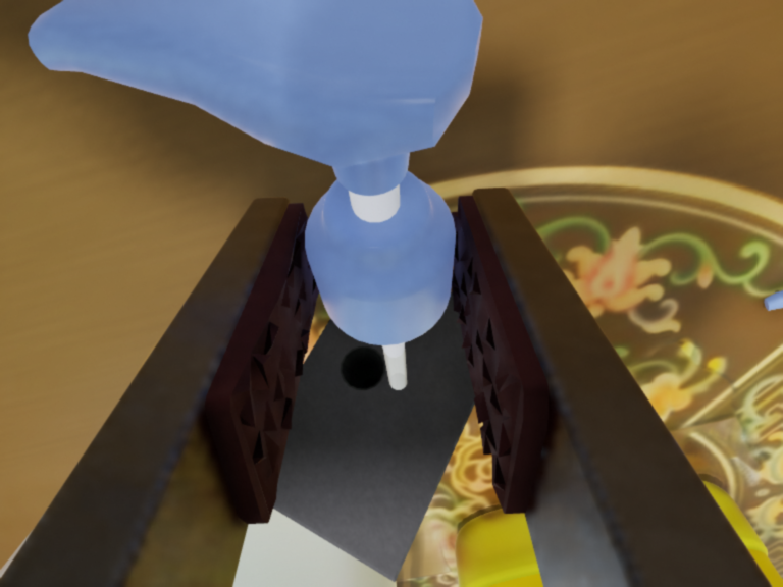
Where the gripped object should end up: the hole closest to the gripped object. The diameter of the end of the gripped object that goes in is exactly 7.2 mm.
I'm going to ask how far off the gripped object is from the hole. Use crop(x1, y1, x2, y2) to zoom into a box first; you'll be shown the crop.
crop(330, 270, 520, 460)
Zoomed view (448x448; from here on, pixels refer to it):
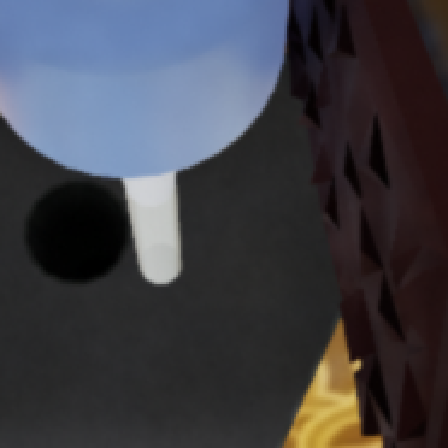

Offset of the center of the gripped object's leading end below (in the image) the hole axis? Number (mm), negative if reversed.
5

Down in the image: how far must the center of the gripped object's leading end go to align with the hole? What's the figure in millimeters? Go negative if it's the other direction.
-5

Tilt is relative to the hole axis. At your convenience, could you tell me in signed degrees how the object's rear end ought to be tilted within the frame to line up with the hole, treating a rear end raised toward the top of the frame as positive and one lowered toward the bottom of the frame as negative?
-2°

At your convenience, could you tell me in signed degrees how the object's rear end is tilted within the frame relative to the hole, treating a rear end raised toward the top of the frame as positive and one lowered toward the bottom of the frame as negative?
+2°
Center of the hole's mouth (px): x=77, y=231
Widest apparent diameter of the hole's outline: 101 px
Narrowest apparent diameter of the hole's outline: 95 px
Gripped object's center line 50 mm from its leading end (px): x=137, y=80
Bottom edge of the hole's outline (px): x=75, y=281
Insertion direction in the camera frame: [0.04, 0.40, 0.91]
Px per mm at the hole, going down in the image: 8.3
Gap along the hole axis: 4 mm
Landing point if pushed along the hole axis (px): x=161, y=271
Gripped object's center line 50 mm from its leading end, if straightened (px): x=140, y=101
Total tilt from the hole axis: 2 deg
